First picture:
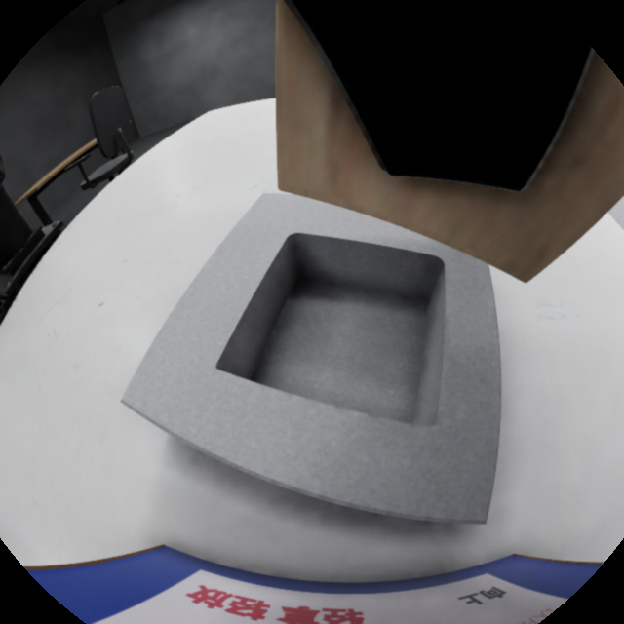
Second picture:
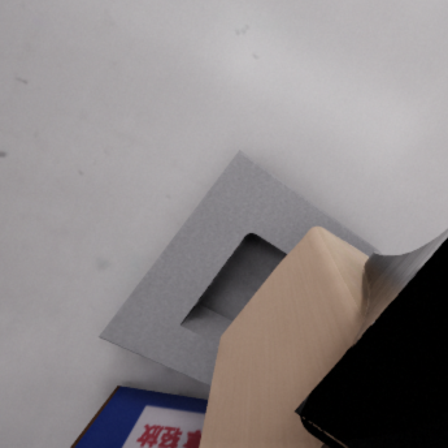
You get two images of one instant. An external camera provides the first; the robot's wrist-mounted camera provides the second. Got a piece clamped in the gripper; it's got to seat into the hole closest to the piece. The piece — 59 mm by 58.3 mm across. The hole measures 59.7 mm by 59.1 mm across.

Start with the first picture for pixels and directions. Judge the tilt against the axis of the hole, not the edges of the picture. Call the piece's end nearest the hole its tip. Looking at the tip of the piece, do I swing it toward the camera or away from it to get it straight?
Toward
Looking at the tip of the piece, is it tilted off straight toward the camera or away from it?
Away
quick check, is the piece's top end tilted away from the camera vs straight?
no
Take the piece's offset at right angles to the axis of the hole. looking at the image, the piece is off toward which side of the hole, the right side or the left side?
the right side
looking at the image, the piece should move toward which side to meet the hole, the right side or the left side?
the left side
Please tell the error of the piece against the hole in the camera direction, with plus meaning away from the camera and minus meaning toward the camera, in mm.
+25.8 mm
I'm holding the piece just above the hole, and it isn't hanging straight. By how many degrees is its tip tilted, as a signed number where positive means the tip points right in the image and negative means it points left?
-12°
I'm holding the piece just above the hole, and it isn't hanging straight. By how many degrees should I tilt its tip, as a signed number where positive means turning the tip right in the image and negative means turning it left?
12°
